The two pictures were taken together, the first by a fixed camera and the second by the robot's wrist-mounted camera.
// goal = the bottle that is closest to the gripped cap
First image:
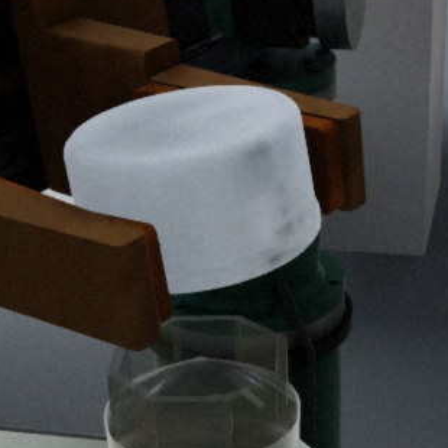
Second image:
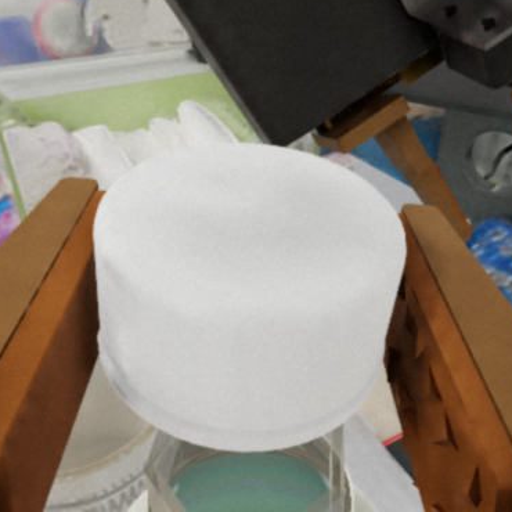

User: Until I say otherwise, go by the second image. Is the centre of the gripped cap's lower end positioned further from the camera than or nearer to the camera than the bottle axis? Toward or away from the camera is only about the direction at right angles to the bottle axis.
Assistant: Further
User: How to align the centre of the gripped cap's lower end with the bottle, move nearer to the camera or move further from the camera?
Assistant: Nearer
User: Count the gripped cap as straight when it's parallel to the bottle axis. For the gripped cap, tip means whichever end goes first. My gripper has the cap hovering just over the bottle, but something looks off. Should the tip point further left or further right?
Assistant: Further right.
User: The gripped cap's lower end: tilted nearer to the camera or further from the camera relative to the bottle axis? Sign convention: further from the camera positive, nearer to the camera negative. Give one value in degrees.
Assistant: 5
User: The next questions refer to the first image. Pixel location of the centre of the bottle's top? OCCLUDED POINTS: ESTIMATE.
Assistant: (199,355)
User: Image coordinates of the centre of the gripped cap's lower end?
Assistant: (203,239)
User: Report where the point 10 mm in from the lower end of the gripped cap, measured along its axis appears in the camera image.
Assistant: (189,166)
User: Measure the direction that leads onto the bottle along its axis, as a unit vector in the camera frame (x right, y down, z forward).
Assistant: [0.02, 0.91, 0.41]
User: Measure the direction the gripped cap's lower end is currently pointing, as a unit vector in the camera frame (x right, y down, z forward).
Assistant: [0.14, 0.89, 0.43]
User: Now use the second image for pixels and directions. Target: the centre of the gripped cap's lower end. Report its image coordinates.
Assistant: (240,328)
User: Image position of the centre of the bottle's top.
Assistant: (247,446)
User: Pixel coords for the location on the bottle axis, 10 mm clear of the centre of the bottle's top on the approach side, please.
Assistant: (245,386)
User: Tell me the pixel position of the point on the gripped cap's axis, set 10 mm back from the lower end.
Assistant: (247,256)
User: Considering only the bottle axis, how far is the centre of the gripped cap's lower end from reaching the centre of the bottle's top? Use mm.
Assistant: 17 mm
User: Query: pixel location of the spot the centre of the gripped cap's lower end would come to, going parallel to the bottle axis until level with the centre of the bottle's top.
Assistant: (244,435)
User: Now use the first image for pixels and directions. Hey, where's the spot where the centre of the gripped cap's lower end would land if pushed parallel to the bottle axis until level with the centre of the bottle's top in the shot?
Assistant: (210,358)
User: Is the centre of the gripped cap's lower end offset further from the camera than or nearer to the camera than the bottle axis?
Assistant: Nearer
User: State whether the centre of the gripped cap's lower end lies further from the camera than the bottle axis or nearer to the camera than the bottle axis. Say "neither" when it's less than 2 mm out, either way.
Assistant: neither
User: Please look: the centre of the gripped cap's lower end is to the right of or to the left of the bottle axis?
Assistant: Right
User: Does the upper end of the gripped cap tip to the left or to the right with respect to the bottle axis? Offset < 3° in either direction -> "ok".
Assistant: Left
